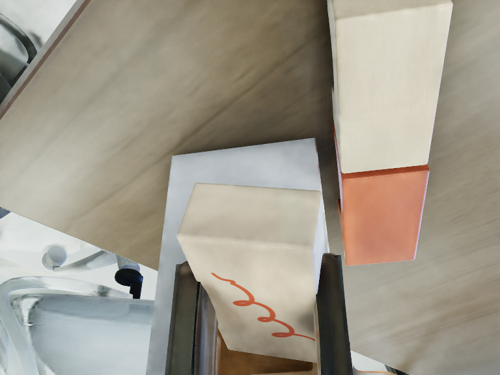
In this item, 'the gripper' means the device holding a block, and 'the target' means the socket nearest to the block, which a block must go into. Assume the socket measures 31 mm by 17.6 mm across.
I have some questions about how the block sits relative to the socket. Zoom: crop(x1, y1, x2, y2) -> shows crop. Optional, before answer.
crop(130, 105, 400, 375)
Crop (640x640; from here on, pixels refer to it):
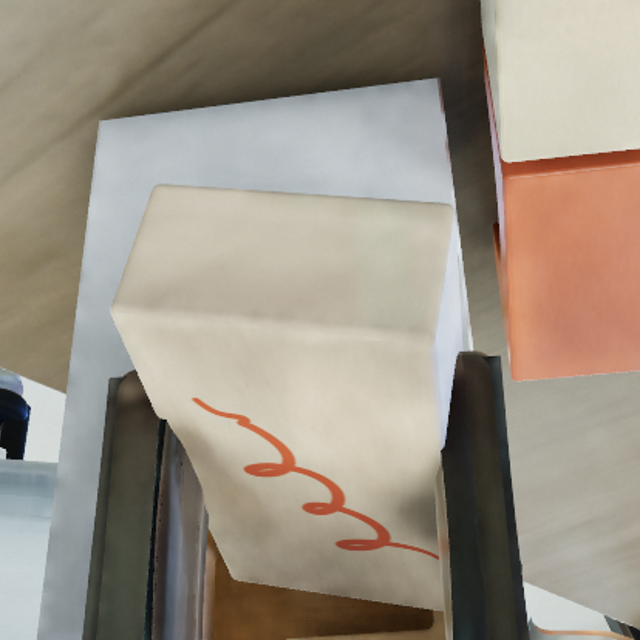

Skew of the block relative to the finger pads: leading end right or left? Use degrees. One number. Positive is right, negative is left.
0

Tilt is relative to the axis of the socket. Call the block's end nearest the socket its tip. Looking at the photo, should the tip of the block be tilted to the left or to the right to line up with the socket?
To the right.

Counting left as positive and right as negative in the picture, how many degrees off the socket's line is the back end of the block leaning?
-2°

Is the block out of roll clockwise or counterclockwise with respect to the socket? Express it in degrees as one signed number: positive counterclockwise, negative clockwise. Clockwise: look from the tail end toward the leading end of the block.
-12

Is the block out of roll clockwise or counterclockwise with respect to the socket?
Clockwise

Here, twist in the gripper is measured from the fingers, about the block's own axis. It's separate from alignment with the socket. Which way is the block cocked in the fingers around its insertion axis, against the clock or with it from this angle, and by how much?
With the clock, 11°

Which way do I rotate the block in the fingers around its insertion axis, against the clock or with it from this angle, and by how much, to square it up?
Against the clock, 11°

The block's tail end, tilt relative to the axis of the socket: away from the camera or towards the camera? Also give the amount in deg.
0°

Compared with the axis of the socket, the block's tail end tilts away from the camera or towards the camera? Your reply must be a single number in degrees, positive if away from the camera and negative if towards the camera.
0
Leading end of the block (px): [352, 539]
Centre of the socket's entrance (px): [306, 568]
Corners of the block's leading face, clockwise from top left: [256, 471], [473, 498], [459, 616], [230, 581]
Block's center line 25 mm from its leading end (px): [329, 445]
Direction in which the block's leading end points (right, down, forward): [0.15, 0.63, 0.76]
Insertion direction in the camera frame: [0.18, 0.62, 0.77]
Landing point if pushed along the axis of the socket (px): [355, 548]
